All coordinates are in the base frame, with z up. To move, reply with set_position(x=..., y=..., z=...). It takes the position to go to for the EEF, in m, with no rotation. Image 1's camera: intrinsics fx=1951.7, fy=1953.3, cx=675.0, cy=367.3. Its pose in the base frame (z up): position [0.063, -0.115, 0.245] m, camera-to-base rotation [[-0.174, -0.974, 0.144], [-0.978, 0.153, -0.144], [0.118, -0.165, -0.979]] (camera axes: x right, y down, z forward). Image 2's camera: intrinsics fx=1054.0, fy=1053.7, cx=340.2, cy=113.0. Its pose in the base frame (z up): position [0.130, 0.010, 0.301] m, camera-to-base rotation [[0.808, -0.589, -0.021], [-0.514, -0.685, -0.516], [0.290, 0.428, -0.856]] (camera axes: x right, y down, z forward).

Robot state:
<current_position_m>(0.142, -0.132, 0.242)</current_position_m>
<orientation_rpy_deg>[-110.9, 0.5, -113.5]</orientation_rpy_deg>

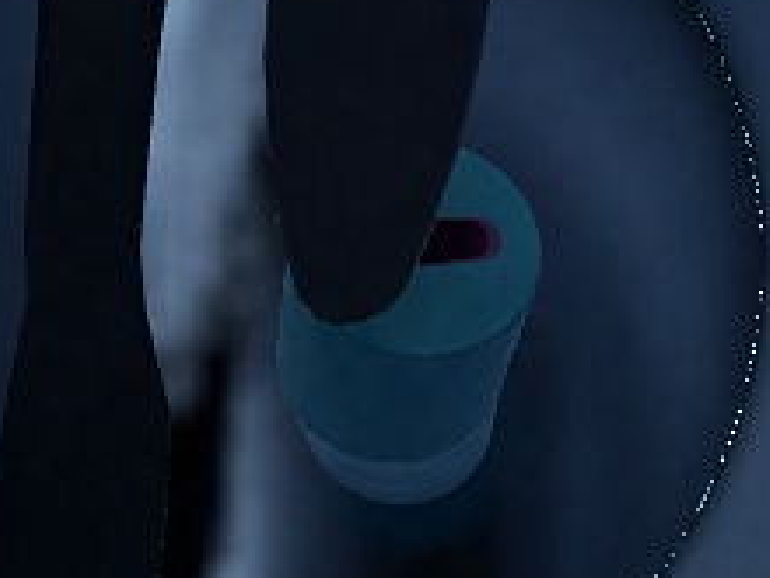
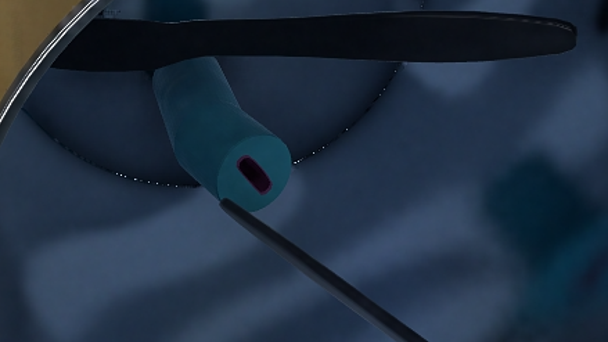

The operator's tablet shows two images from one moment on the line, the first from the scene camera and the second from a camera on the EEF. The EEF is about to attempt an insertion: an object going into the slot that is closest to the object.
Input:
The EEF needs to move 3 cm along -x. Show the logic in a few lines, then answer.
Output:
Now at (0.142, -0.132, 0.242)
Move by (-0.030, 0.000, 0.000)
x: 0.142 - 0.030 = 0.112
y: -0.132 + 0.000 = -0.132
z: 0.242 + 0.000 = 0.242
Answer: set_position(x=0.112, y=-0.132, z=0.242)

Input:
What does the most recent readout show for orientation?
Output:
[-110.9, 0.5, -113.5]
